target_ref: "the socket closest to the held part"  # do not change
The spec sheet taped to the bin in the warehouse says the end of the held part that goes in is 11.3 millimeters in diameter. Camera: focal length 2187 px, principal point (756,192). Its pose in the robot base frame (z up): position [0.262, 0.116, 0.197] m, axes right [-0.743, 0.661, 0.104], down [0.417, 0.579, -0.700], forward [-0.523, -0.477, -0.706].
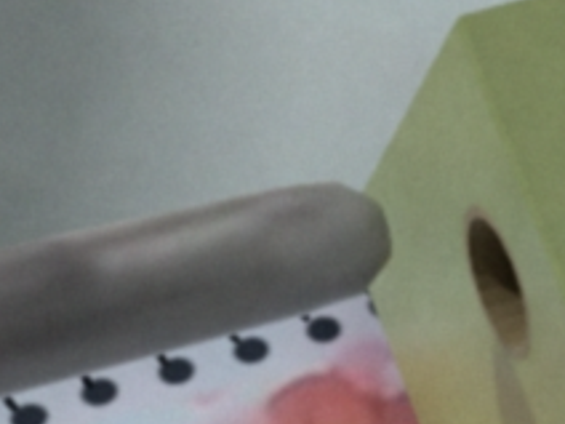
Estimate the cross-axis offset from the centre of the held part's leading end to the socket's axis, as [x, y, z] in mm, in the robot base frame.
[1.4, 6.6, -3.7]
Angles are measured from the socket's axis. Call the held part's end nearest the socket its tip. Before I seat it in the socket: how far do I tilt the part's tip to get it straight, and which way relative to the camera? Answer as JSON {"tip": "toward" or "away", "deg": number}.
{"tip": "toward", "deg": 3}
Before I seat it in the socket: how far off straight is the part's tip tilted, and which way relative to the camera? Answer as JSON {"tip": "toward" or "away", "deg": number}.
{"tip": "away", "deg": 3}
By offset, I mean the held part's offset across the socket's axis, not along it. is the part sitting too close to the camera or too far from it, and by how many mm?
too far from the camera, 1.5 mm
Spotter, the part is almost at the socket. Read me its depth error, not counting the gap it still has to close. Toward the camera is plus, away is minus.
-1.5 mm
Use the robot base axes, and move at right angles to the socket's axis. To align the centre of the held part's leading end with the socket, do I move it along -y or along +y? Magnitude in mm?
+y, 6.6 mm
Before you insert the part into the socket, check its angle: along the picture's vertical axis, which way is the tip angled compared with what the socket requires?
Down
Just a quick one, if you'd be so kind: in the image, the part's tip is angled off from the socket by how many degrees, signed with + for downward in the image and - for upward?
+3°
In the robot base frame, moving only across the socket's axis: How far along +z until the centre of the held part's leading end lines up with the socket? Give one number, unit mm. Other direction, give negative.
-3.7
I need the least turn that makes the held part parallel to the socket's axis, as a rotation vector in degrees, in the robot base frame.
[1, 5, 0]
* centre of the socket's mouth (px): (496,283)
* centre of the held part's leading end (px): (384,228)
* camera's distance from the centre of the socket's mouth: 19.4 cm
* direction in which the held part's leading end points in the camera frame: [0.86, -0.22, 0.46]
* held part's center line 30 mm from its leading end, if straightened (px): (39,336)
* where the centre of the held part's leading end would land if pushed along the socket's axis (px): (465,203)
